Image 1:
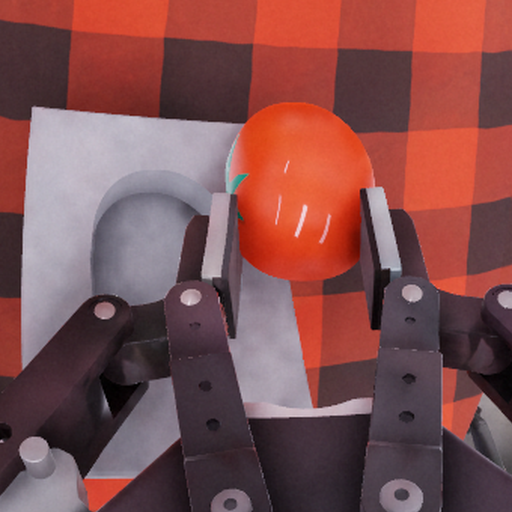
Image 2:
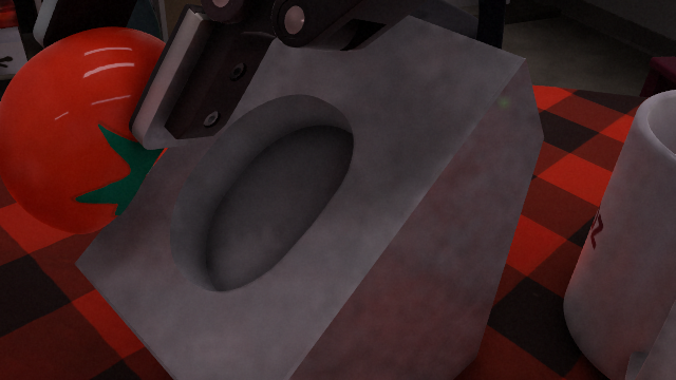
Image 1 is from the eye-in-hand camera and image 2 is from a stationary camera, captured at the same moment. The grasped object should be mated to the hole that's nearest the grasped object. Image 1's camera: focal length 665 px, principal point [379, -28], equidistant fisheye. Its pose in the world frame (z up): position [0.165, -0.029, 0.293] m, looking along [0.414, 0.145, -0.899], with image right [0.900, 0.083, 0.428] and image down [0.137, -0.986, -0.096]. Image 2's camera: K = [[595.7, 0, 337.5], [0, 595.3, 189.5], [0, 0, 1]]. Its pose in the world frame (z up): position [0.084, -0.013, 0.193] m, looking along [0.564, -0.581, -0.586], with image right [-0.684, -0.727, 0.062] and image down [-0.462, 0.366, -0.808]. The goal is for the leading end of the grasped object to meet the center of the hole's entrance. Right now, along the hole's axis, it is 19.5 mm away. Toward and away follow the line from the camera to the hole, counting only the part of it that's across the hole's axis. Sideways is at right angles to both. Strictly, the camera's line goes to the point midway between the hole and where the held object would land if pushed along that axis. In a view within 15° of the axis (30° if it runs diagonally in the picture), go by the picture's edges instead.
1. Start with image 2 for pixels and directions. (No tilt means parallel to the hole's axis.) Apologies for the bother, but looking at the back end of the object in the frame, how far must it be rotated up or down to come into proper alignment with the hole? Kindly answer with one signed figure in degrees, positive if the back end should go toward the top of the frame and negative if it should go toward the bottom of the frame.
+14°

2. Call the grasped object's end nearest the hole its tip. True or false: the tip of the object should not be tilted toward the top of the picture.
True

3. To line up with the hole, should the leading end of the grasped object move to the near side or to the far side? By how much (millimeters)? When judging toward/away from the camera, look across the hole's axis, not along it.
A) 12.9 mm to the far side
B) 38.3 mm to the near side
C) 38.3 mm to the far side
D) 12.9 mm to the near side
B

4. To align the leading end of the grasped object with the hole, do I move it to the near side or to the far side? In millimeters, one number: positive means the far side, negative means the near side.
-38.3
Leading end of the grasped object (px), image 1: [297, 198]
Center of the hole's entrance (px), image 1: [166, 259]
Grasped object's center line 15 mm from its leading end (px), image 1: [305, 166]
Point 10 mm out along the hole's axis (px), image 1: [170, 248]
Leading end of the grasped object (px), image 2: [109, 132]
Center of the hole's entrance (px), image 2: [254, 186]
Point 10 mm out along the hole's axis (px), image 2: [235, 170]
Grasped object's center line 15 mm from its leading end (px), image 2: [63, 118]
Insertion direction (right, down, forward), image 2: [0.40, 0.42, 0.82]
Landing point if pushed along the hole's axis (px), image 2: [153, 163]
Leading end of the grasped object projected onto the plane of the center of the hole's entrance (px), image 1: [280, 223]

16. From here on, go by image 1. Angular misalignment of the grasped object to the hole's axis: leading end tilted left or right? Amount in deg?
12° right
